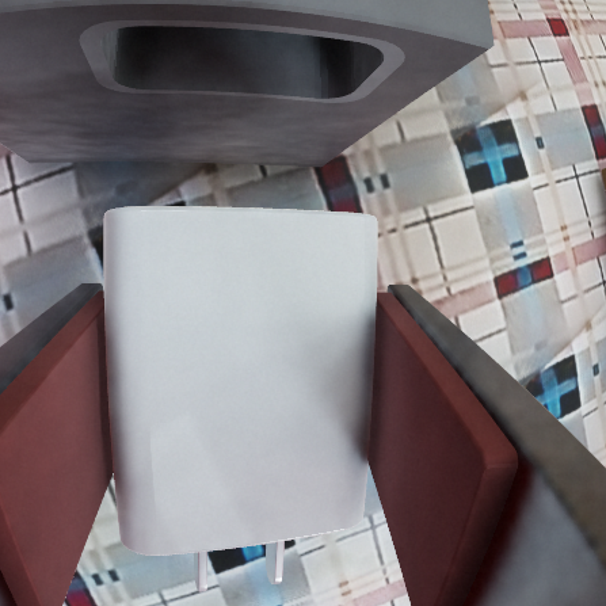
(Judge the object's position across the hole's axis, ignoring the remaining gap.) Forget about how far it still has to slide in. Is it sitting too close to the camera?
No
